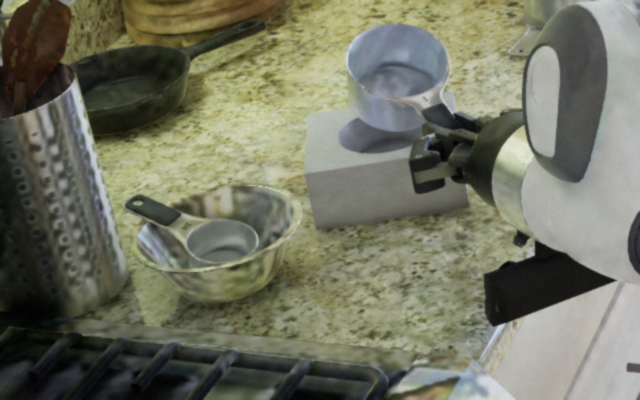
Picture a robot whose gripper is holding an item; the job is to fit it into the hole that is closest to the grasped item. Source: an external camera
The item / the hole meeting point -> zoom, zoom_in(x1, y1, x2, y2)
zoom_in(280, 0, 520, 240)
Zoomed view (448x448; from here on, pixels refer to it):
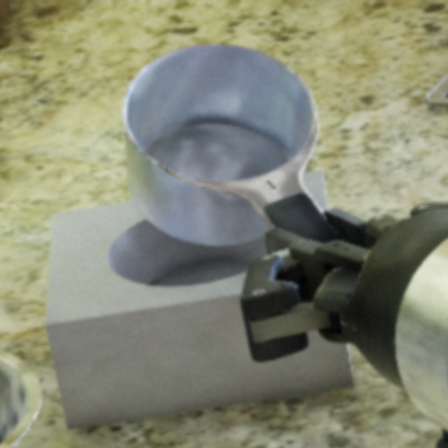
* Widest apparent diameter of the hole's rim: 184 px
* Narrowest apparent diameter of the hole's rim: 80 px
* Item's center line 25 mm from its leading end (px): (217, 145)
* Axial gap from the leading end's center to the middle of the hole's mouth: 22 mm
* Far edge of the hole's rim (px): (192, 204)

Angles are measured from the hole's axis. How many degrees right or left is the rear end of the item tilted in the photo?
9.6° right.

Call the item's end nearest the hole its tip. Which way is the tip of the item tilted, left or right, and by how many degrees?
Left, 9.6 degrees
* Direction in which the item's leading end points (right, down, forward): [-0.01, 0.64, 0.77]
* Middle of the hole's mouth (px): (198, 242)
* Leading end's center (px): (214, 183)

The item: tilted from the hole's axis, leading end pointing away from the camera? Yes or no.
Yes

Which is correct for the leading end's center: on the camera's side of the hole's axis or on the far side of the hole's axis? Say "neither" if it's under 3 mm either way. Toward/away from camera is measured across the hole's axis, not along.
Far side

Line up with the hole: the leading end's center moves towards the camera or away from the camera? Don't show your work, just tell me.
Towards
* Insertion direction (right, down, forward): [0.18, 0.87, 0.46]

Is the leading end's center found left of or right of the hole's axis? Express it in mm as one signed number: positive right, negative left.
12

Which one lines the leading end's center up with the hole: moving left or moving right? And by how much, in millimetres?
12 mm left
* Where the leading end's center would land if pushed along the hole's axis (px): (222, 225)
